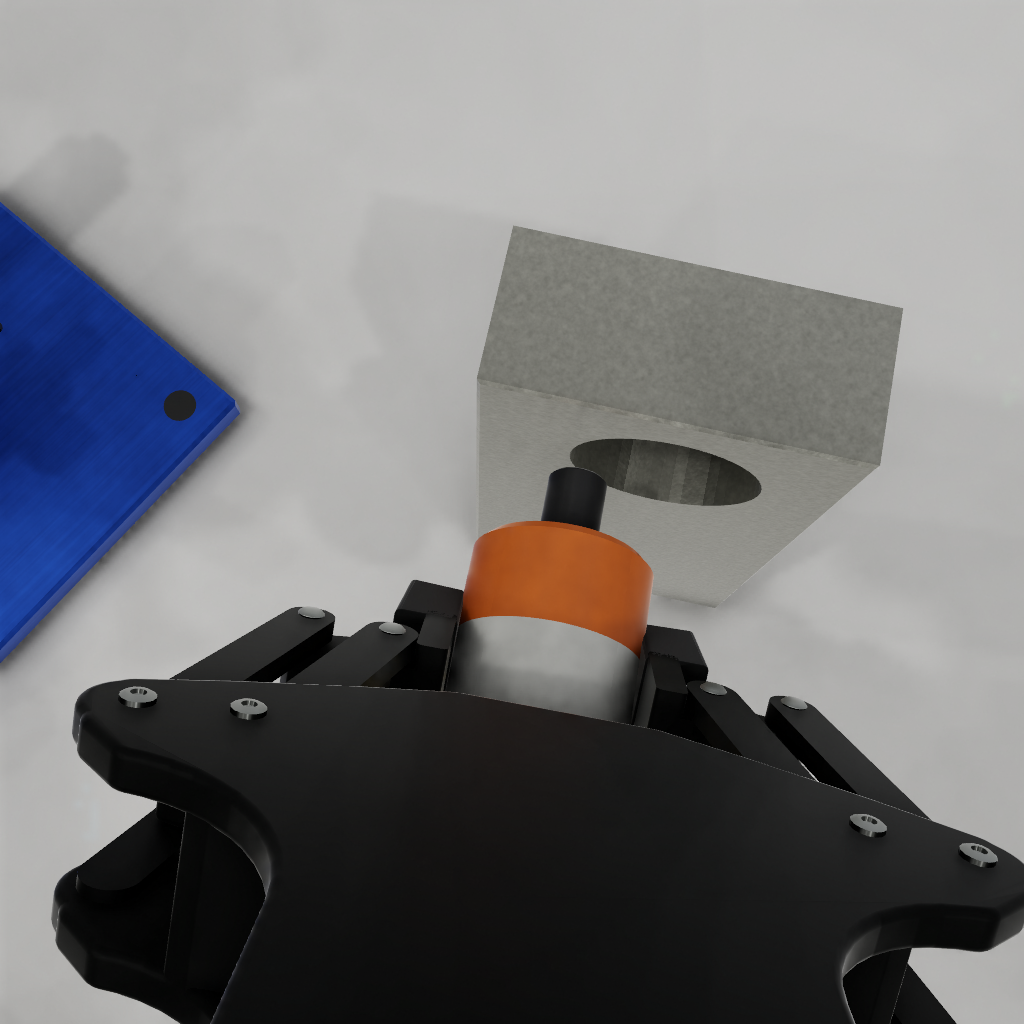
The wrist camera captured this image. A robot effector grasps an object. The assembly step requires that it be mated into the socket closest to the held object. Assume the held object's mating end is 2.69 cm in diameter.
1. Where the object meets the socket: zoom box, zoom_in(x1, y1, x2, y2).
zoom_in(250, 100, 880, 730)
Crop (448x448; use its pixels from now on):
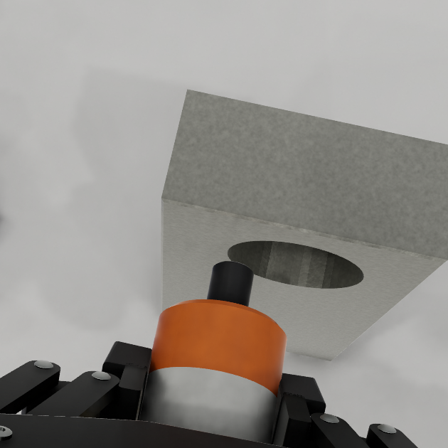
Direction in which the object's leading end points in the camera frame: [0.18, -0.89, 0.41]
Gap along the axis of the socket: 9 mm
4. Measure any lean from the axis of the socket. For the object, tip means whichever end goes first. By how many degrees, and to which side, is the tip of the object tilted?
1.9° to the left
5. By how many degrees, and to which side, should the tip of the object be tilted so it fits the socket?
1.9° to the right
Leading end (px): [233, 269]
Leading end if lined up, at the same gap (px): [287, 302]
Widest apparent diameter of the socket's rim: 138 px
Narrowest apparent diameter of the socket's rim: 41 px
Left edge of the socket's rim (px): [227, 252]
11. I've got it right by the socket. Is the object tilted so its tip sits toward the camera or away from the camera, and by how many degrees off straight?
Tip away from the camera, 9.8°
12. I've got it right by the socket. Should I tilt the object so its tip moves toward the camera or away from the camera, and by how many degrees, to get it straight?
Tip toward the camera, 9.8°
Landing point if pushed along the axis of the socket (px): [241, 230]
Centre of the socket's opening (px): [294, 266]
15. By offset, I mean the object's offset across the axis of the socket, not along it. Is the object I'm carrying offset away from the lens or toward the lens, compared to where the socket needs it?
It's offset toward the lens.
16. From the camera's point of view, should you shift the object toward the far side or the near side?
The far side
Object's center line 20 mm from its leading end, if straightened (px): [214, 359]
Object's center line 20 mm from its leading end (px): [217, 355]
